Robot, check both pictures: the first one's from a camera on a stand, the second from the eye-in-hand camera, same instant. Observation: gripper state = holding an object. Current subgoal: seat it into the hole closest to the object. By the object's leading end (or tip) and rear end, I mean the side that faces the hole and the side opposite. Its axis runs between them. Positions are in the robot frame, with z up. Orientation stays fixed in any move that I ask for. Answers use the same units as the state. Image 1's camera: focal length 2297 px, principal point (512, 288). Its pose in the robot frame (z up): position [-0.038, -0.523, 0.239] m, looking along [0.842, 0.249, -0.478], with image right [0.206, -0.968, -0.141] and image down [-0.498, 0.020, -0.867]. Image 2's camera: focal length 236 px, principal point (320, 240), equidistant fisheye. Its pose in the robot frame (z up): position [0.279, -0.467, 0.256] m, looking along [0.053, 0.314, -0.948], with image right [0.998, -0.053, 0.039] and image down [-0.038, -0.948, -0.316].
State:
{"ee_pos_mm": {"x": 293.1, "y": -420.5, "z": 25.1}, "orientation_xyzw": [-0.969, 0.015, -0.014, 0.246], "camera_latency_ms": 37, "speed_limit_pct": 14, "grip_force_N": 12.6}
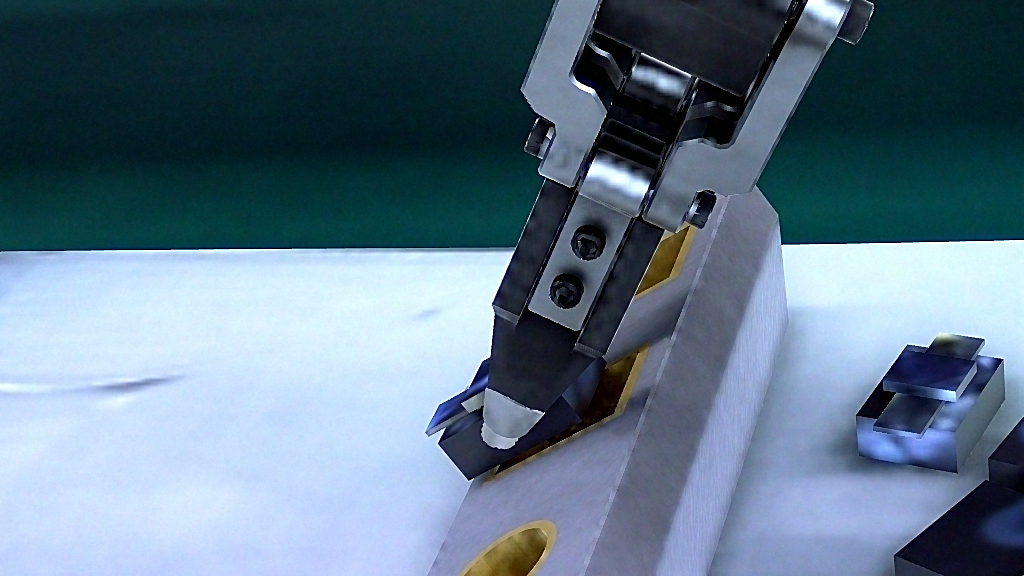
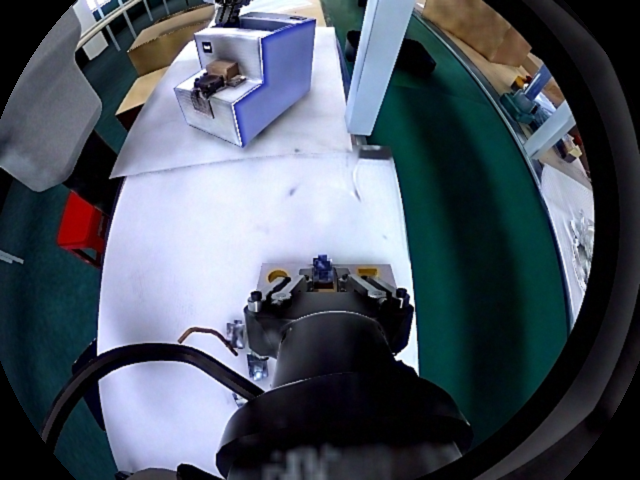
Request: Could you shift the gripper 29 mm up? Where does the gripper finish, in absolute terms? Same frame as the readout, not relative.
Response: {"x": 293.1, "y": -420.5, "z": 54.1}
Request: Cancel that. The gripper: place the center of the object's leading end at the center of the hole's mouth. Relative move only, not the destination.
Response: {"x": 1.0, "y": -5.2, "z": 1.1}
